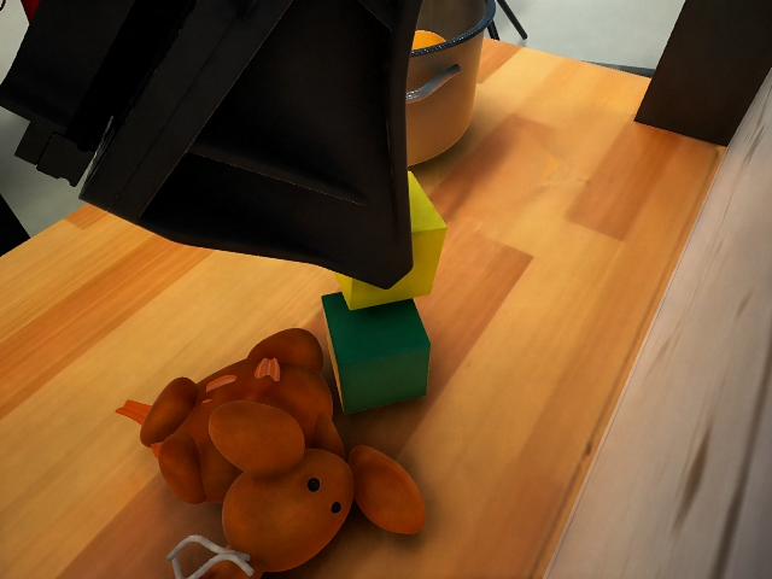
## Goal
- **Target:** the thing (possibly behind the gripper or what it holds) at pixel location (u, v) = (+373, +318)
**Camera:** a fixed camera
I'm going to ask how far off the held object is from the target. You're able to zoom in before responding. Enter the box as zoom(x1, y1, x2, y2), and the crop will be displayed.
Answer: zoom(250, 170, 510, 430)
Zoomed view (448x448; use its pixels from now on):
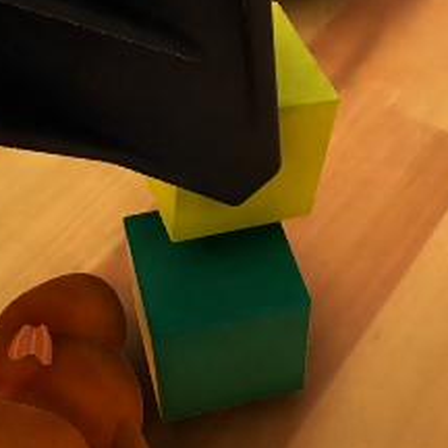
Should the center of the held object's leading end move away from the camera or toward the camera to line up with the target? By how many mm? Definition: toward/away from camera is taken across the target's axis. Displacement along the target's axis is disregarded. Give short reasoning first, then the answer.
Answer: Bottom at [217, 175], target at [213, 257]
Gap along the axis ≈ 3.1 mm
Pushed straight on, it lands at [217, 186]
Its miss has a component of 70.0 px away from the camera
Scale that way ≈ 3.9 px/mm
Offset = 70.0 / 3.9 = 17.9 mm
Answer: 17.9 mm toward
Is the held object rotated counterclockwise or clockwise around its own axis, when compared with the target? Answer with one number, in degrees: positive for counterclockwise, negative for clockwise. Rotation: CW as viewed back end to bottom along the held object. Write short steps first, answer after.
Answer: Across its bottom, its midline runs from [148, 188] to [283, 163]
Matched to the target, that would run from [146, 182] to [285, 168]
So it's rolled about 6° counterclockwise
Answer: 6
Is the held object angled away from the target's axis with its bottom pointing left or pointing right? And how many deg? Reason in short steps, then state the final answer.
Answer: Bottom at [217, 175]
10 mm back along its center line: [222, 138]
If it were straight, that would be at [216, 138]
The difference has a component of 6.5 px right
At about 5.31 px/mm, that's 6.5 / 5.31 = 1.2 mm
Its back end leans asin(1.2 / 10) = 7° that way, so its bottom points left
Answer: 7° left
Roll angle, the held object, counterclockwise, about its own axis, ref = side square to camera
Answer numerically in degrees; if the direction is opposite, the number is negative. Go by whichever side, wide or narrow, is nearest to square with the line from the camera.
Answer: 25
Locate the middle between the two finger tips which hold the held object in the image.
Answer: [246, 119]
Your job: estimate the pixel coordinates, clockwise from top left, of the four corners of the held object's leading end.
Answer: [127, 137], [256, 116], [312, 216], [171, 244]
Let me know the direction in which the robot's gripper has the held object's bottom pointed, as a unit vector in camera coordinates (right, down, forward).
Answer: [-0.11, 0.68, 0.72]
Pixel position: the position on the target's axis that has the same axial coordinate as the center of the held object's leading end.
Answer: [213, 246]
